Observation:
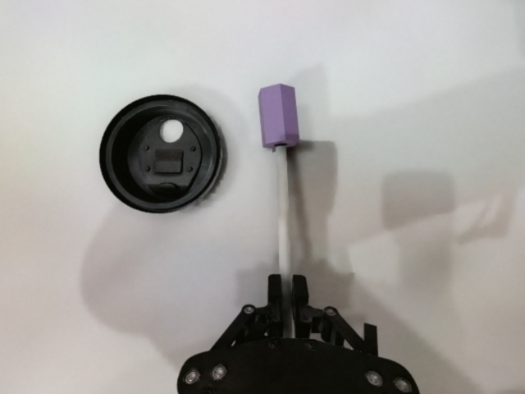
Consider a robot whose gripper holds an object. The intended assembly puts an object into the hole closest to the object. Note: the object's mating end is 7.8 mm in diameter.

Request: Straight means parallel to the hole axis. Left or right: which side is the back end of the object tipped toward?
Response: Left
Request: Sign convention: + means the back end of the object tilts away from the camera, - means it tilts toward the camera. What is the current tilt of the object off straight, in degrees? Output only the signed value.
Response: -16
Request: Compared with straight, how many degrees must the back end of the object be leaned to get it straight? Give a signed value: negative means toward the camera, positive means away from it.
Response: +16°
